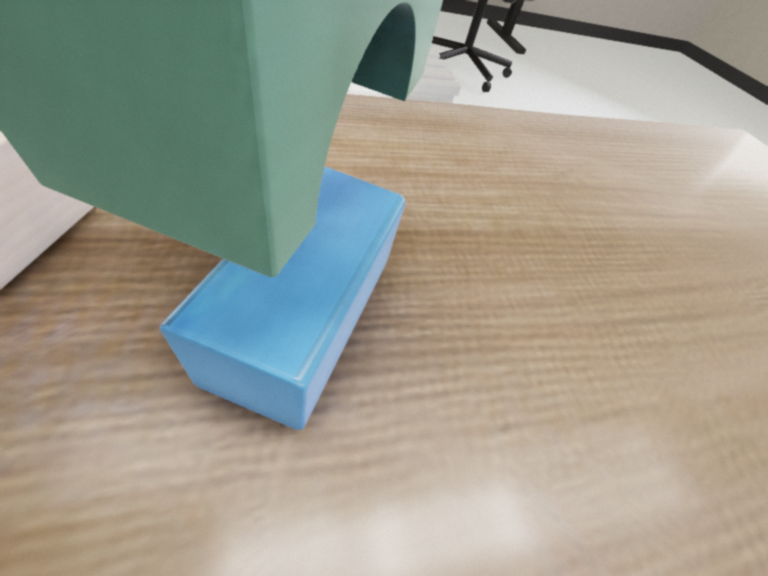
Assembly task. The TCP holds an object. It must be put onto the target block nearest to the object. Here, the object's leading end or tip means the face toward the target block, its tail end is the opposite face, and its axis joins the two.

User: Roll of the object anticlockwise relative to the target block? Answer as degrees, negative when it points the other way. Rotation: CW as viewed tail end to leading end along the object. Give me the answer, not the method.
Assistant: 0.5

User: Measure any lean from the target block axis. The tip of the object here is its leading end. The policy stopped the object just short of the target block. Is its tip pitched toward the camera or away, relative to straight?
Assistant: Its tip is pitched away from the camera.

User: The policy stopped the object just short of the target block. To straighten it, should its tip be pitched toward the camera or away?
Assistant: Its tip should be pitched toward the camera.

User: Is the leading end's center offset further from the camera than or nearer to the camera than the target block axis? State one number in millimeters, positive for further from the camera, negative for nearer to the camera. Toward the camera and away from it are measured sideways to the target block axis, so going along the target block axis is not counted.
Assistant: 3

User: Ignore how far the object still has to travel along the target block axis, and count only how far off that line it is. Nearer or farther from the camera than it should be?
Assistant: farther

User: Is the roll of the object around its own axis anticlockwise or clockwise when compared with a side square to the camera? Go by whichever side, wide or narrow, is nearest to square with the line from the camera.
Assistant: clockwise

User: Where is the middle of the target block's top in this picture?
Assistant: (309, 245)

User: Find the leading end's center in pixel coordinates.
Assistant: (289, 115)

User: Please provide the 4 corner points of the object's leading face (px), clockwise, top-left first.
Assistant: (40, 188), (297, 32), (423, 77), (274, 283)

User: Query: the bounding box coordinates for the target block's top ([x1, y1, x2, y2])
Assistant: [153, 159, 407, 390]

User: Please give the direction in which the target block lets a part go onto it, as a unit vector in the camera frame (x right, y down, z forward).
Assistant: [-0.18, 0.60, 0.78]

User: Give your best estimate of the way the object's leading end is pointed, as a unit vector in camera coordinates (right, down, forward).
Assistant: [-0.17, 0.57, 0.80]

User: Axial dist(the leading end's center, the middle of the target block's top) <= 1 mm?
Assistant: no

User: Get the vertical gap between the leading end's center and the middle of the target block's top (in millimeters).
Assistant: 28 mm

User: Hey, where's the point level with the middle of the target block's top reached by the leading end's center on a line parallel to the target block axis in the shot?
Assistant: (294, 235)

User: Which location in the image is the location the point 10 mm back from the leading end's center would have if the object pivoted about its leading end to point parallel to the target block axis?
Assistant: (287, 46)
